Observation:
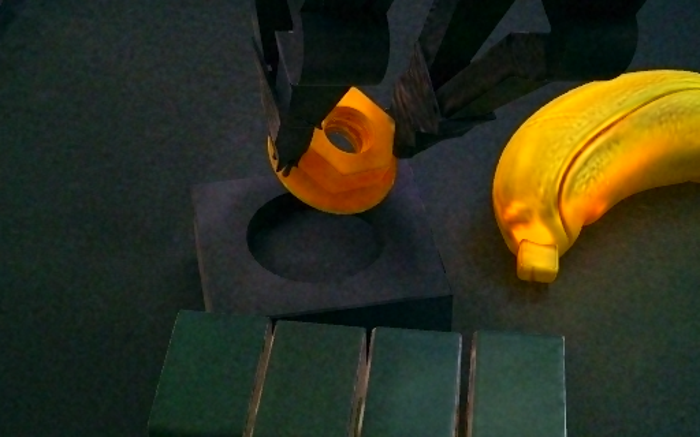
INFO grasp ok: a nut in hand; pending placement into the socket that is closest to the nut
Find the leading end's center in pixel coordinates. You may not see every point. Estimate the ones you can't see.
x=332, y=154
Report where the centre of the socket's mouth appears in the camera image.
x=316, y=233
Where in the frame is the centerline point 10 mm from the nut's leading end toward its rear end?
x=345, y=134
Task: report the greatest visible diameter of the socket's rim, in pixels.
141 px
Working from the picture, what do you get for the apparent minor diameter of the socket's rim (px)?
94 px
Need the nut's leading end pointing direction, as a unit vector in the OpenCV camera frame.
[-0.34, 0.46, 0.82]
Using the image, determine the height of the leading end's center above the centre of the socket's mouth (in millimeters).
15.0 mm
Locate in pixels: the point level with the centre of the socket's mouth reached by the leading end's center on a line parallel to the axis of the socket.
x=333, y=199
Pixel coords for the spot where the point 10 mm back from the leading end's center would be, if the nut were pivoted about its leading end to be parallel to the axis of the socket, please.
x=331, y=124
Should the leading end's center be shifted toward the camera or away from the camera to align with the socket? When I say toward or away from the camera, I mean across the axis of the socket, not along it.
toward
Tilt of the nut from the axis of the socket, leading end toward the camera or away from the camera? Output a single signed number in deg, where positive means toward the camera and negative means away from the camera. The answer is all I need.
-19
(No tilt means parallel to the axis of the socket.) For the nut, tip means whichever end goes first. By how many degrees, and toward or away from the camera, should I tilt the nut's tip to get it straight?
19 degrees, toward the camera.
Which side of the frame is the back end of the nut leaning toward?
Right
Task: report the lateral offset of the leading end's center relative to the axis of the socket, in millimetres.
14.0 mm
